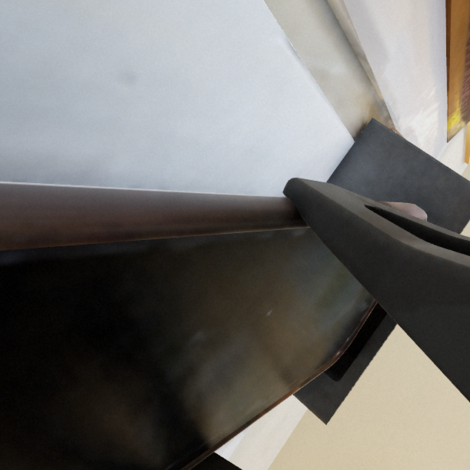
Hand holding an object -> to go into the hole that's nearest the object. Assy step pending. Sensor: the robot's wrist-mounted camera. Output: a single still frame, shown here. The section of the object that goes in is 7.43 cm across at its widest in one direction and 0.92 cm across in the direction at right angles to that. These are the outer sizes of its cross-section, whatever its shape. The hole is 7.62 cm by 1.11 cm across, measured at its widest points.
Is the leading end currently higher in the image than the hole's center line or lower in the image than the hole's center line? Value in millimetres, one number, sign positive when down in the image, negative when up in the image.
-7
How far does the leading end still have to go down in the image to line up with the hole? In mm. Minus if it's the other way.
7
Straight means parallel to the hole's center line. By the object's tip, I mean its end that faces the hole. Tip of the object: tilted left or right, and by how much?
Right by 13°
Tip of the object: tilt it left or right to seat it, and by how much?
Left by 13°
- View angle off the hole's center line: 13 degrees
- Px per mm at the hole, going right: 2.3
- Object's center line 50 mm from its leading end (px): (305, 315)
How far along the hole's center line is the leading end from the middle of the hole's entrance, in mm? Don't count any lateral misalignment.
Unclear when looking along the axis: roughly 4 to 21 mm. A side view would settle it.
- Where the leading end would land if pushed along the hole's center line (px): (381, 281)
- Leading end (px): (378, 283)
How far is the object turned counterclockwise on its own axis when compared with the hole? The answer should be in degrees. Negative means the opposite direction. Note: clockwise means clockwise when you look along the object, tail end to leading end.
0
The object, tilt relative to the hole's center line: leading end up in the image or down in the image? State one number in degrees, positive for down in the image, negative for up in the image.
-6
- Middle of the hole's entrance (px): (380, 300)
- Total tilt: 15 degrees
